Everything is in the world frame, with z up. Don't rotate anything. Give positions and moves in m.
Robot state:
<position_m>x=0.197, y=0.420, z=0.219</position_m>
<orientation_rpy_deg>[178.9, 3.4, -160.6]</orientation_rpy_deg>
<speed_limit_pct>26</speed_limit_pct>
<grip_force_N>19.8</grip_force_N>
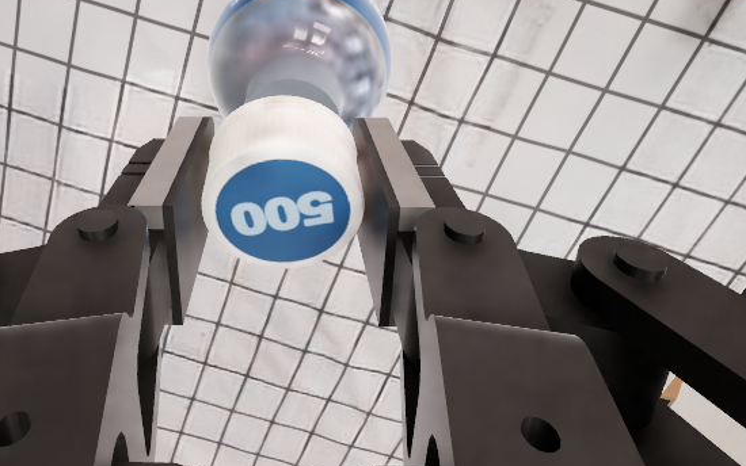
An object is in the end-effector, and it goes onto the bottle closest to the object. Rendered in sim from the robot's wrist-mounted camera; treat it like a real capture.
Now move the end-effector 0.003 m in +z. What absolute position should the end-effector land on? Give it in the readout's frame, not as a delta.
x=0.197, y=0.420, z=0.222
